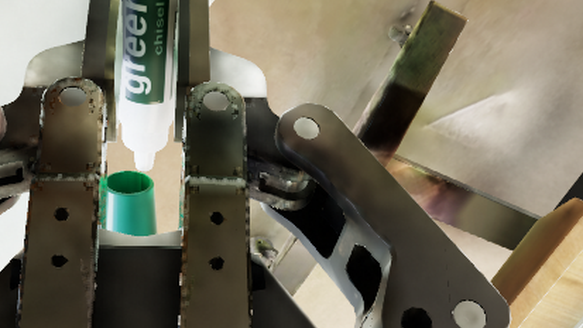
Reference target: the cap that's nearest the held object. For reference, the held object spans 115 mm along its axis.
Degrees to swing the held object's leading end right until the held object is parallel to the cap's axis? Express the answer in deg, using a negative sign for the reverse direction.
0.7
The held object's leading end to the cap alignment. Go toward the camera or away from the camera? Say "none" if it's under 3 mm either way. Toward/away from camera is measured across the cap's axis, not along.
none
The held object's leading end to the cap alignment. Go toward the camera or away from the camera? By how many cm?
toward, 0.19 cm
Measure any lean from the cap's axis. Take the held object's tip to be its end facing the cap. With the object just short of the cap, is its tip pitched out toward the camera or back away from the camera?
Back away from the camera
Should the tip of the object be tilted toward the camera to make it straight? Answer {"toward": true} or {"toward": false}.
{"toward": true}
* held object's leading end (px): (143, 170)
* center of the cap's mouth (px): (128, 182)
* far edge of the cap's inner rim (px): (128, 171)
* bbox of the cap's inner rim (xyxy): [106, 171, 150, 193]
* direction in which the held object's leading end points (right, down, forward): [-0.11, 0.70, 0.70]
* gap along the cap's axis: 0.29 cm
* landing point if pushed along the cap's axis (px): (143, 179)
